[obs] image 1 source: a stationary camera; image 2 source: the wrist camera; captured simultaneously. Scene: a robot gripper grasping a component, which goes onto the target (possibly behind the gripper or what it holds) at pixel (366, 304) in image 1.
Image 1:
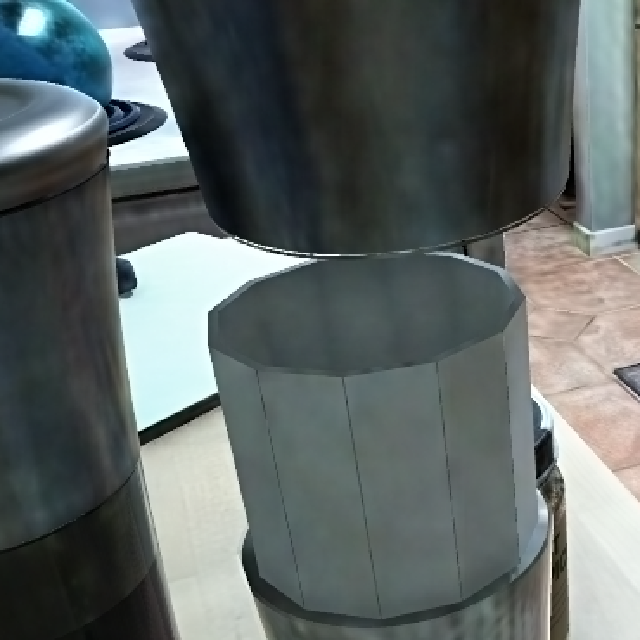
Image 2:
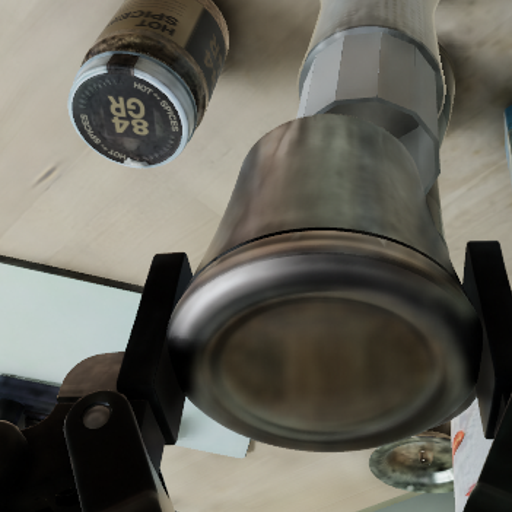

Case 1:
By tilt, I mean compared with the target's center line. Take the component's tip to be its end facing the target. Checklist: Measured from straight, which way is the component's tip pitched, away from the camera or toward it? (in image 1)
The tip is pitched 4° away from the camera.

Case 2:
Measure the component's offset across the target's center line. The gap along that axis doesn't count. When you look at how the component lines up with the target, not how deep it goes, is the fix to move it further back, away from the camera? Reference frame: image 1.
No

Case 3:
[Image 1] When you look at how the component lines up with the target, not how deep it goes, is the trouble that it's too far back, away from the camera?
Yes

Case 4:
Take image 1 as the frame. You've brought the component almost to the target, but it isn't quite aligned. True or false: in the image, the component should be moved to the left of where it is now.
True

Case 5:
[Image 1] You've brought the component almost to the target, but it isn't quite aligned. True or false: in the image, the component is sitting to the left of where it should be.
False
